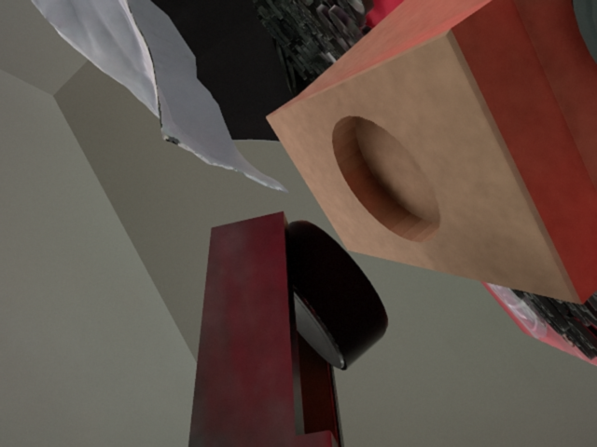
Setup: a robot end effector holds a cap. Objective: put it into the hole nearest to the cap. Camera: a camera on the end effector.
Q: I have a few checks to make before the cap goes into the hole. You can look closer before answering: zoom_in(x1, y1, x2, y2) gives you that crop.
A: zoom_in(260, 80, 580, 400)
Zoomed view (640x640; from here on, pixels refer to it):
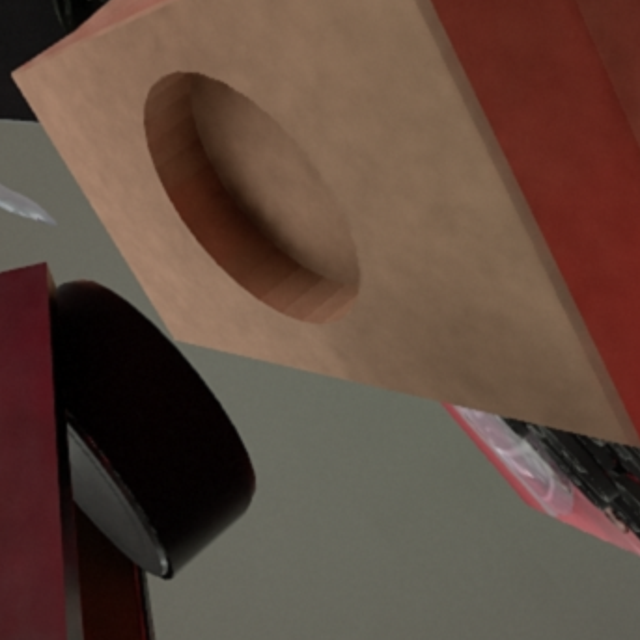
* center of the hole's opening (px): [243, 203]
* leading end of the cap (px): [158, 390]
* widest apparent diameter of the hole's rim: 302 px
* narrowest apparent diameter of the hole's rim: 138 px
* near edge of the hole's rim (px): [301, 147]
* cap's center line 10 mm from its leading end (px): [94, 442]
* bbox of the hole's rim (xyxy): [144, 71, 359, 324]
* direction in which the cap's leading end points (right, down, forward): [0.77, -0.58, 0.27]
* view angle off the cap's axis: 74°
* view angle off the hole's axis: 63°
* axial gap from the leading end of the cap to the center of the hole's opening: 23 mm
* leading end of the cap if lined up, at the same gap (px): [104, 309]
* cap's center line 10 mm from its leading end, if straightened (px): [94, 442]
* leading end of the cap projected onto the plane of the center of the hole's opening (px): [290, 283]
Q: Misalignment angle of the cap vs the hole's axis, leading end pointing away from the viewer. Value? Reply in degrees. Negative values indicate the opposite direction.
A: 0
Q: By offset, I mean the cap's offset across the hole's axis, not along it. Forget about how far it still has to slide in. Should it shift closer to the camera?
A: Yes
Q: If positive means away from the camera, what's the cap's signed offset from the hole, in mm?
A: +4 mm
